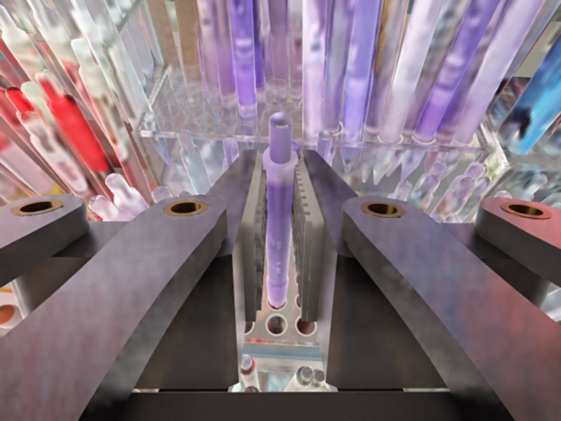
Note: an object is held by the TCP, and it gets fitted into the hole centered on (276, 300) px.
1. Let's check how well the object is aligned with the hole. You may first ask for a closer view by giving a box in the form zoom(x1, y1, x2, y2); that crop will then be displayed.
zoom(230, 250, 330, 350)
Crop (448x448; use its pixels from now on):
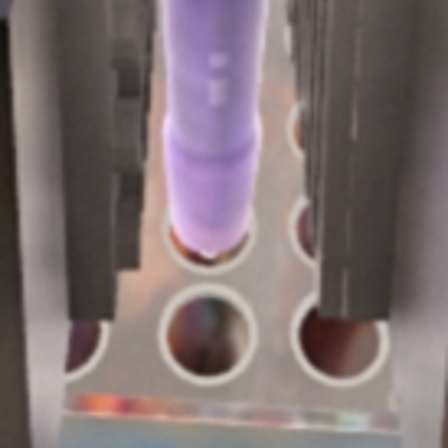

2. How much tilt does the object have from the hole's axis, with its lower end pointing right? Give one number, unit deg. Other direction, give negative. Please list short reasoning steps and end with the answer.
Lower end at (209, 253)
50 mm back along its center line: (212, 110)
If it were straight, that would be at (213, 112)
The difference has a component of 1.2 px left
At about 9.06 px/mm, that's 1.2 / 9.06 = 0.1 mm
Its upper end leans asin(0.1 / 50) = 0° that way
Answer: 0

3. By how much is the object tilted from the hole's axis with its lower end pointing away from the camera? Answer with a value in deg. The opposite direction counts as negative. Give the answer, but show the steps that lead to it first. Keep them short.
Lower end at (209, 253)
50 mm back along its center line: (212, 110)
If it were straight, that would be at (213, 112)
The difference has a component of 2.2 px away from the camera
At about 8.53 px/mm, that's 2.2 / 8.53 = 0.3 mm
Its upper end leans asin(0.3 / 50) = 0° that way
Answer: 0

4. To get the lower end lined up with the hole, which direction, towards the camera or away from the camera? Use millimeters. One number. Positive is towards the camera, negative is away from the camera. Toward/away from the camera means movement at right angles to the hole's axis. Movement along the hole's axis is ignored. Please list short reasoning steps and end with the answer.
Lower end at (209, 253), hole at (209, 226)
Gap along the axis ≈ 4.9 mm
Pushed straight in, it lands at (209, 264)
Its miss has a component of 37.9 px towards the camera
Scale that way ≈ 6.94 px/mm
Offset = 37.9 / 6.94 = 5.5 mm
Answer: -5.5

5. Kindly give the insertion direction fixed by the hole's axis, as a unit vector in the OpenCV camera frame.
[-0.02, 0.56, 0.83]

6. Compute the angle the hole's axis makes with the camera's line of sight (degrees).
18

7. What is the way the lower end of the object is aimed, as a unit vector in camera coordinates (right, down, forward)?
[-0.02, 0.56, 0.83]

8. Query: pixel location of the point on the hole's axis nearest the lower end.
(209, 214)
